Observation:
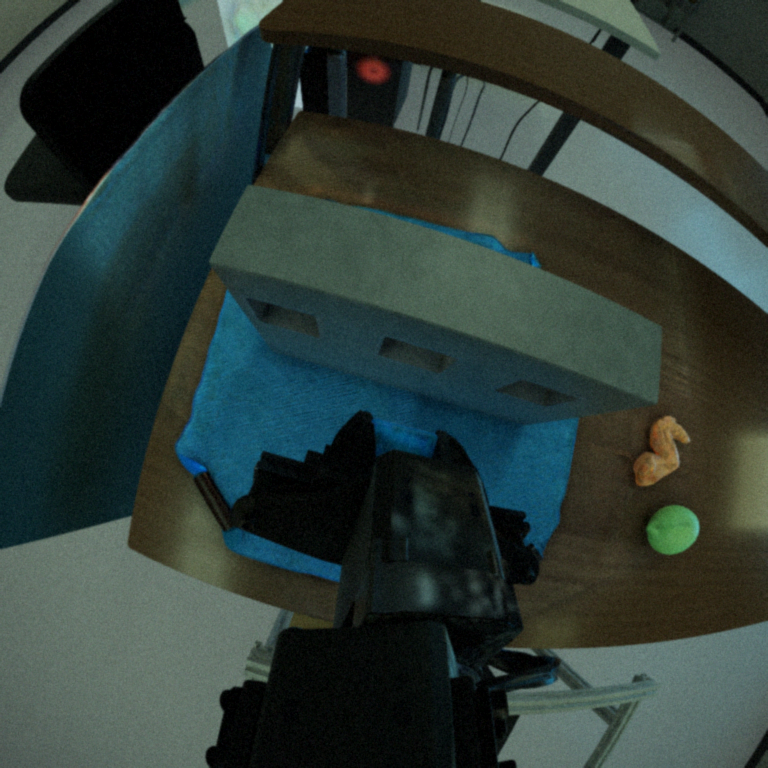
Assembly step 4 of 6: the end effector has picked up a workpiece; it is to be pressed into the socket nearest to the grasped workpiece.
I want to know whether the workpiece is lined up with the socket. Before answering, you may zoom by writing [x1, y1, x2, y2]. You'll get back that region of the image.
[320, 250, 520, 450]
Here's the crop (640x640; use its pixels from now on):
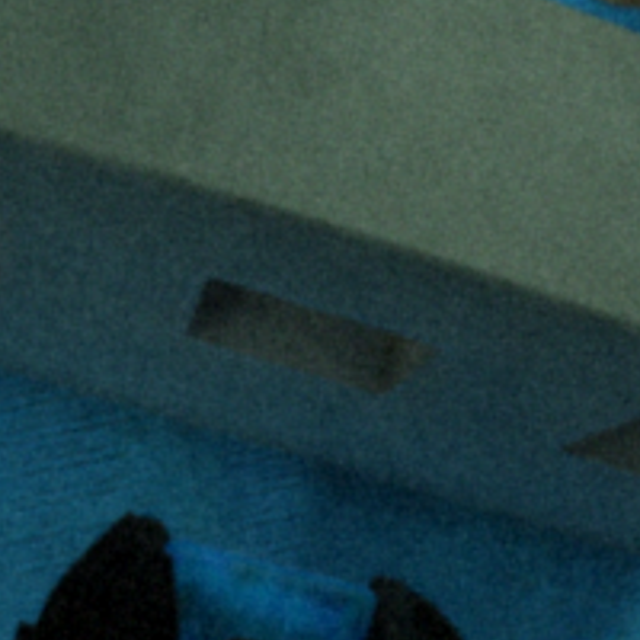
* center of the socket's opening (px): (304, 341)
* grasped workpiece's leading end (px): (257, 558)
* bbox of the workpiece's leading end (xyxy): [148, 528, 383, 592]
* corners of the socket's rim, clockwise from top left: (207, 275), (444, 348), (382, 396), (184, 337)
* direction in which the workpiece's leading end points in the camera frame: [0.26, -0.96, 0.08]
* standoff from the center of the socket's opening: 33.1 mm
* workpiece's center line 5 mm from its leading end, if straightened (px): (247, 594)
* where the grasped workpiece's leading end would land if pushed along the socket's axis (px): (318, 330)
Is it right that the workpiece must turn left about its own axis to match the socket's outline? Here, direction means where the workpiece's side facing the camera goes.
yes
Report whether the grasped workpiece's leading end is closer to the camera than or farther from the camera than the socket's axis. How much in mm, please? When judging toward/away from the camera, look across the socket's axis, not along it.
7.7 mm closer
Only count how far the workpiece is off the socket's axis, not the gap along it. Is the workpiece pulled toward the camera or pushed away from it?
pulled
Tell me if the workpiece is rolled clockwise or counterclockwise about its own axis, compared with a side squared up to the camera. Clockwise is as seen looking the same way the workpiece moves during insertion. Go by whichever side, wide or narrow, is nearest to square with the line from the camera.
clockwise
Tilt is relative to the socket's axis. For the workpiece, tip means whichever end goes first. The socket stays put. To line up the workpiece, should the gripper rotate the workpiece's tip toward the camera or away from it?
Rotate the tip 5.9° away from the camera.
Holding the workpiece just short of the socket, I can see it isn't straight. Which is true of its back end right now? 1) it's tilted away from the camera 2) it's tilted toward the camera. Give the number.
1
